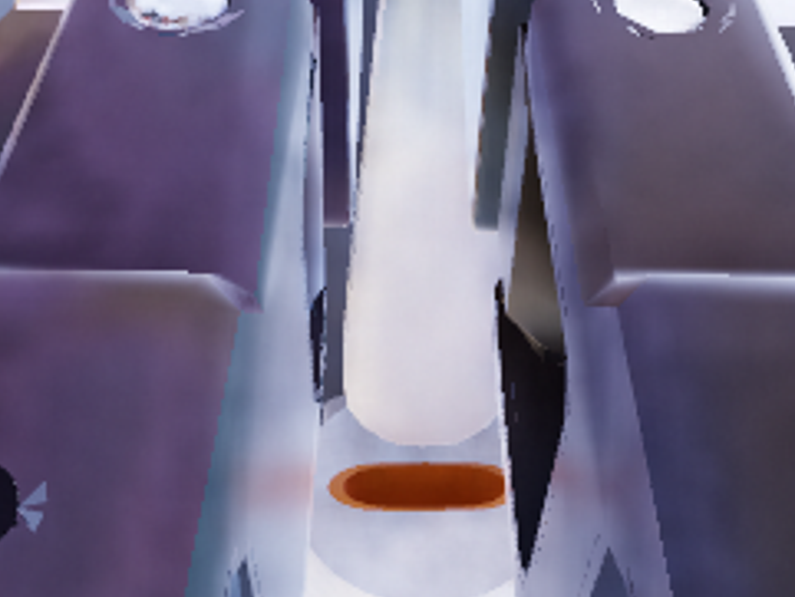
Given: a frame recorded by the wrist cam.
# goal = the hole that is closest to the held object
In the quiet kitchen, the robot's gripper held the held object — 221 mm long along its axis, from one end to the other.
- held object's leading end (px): (424, 440)
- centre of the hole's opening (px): (425, 486)
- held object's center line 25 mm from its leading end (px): (430, 311)
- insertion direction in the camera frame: [-0.02, 0.71, 0.71]
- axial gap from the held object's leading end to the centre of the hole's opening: 8 mm
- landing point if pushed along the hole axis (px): (423, 475)
